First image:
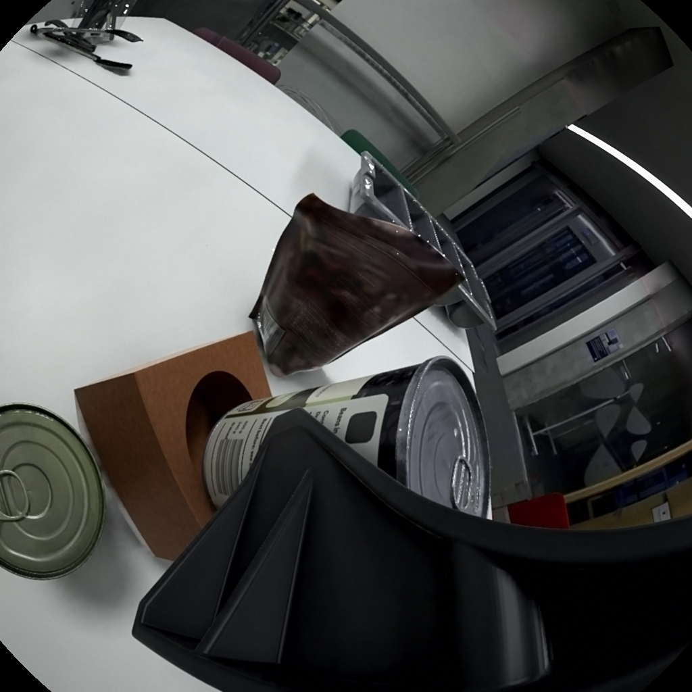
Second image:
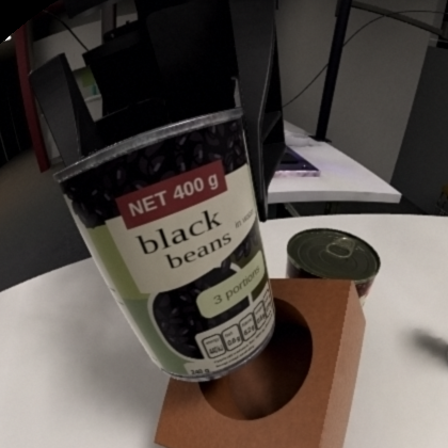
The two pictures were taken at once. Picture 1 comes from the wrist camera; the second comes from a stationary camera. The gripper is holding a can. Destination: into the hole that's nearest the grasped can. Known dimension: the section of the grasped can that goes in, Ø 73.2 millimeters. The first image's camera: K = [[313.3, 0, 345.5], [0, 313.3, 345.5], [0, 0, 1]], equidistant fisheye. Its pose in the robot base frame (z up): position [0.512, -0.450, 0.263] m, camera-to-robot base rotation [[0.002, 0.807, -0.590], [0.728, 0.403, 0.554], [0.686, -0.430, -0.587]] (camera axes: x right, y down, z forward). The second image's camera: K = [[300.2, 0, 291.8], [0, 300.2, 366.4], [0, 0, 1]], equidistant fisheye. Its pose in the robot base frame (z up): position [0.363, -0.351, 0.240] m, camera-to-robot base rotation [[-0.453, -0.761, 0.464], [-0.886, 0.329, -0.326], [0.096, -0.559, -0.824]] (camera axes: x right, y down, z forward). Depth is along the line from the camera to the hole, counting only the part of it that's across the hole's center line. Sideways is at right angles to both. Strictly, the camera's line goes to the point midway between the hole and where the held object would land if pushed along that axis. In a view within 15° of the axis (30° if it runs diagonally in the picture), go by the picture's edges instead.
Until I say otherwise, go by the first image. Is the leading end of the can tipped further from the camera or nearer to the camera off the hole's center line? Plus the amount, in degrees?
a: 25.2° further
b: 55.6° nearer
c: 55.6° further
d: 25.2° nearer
a
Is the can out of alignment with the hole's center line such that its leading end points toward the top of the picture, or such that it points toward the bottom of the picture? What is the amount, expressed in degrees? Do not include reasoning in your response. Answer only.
3.4° up
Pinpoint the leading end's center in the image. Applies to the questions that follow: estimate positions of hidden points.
(262, 468)
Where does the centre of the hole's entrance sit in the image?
(230, 436)
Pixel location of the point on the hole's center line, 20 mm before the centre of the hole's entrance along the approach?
(260, 432)
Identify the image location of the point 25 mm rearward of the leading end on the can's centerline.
(292, 470)
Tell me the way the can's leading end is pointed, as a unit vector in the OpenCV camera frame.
[-0.77, 0.24, 0.59]
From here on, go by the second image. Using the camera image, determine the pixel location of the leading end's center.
(211, 329)
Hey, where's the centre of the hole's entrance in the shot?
(249, 354)
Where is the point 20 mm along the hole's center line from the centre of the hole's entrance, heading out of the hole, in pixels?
(231, 342)
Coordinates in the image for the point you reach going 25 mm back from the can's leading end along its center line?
(197, 294)
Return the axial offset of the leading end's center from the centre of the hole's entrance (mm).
17.3
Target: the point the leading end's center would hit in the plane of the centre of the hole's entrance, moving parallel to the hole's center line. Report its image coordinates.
(227, 340)
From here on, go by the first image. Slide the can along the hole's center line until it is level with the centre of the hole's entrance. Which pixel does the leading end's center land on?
(235, 469)
